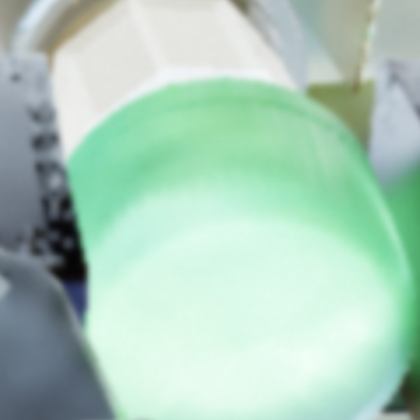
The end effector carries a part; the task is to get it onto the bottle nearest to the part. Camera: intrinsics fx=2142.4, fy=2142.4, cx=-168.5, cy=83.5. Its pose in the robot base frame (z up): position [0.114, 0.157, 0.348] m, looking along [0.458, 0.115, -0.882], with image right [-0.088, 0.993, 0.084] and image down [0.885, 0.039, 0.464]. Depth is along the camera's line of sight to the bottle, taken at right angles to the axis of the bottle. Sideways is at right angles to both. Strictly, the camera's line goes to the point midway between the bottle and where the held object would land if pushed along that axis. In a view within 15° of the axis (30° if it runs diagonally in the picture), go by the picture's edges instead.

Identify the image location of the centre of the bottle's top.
[196, 177]

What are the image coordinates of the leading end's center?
[211, 218]

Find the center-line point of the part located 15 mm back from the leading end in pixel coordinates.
[240, 331]

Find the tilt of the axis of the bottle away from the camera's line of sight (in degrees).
33°

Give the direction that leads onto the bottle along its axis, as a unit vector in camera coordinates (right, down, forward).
[-0.08, -0.46, 0.88]

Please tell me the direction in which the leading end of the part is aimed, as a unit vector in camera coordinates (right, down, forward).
[0.02, -0.49, 0.87]

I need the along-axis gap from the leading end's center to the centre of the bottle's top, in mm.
2.5 mm

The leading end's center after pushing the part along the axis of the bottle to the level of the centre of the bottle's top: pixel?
[204, 201]

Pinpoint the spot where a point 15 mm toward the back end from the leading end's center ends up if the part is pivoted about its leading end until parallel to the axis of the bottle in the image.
[261, 326]

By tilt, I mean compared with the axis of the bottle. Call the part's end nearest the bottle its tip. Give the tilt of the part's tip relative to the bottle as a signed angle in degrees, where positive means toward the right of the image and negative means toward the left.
+6°

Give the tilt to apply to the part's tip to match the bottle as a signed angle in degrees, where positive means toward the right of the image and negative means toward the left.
-6°

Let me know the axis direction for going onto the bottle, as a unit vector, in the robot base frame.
[0.00, 0.00, -1.00]

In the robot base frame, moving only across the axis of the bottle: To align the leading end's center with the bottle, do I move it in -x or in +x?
-x

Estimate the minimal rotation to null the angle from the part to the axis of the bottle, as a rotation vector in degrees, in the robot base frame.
[-6, -2, 0]

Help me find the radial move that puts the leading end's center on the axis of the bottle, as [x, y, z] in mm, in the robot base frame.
[-2.2, -1.0, 0.0]

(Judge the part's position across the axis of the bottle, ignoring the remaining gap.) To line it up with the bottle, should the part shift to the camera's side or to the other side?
the camera's side

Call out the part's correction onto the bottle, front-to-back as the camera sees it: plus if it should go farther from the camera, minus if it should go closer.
-2.4 mm
